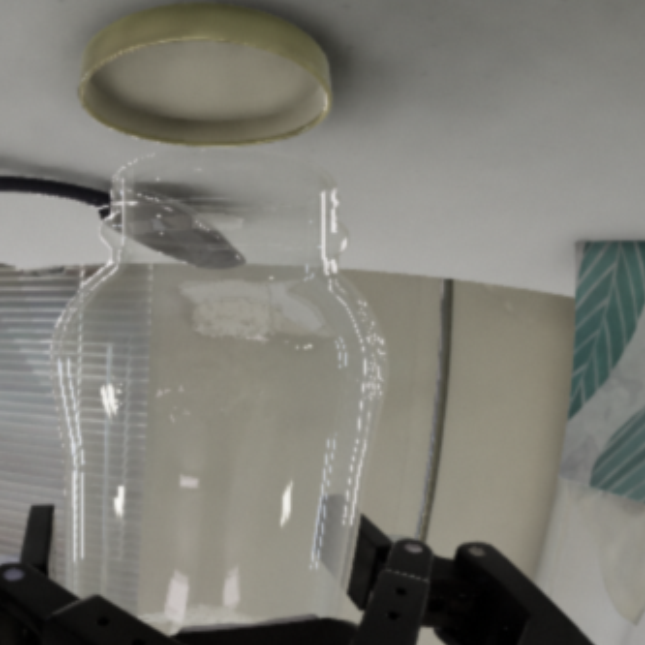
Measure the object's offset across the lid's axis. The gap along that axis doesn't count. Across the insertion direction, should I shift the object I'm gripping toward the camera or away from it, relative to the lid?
I should shift it toward the camera.
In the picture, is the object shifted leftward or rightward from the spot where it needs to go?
It's shifted rightward.
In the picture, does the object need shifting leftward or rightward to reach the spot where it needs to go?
It needs shifting leftward.
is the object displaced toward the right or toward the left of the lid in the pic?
toward the right
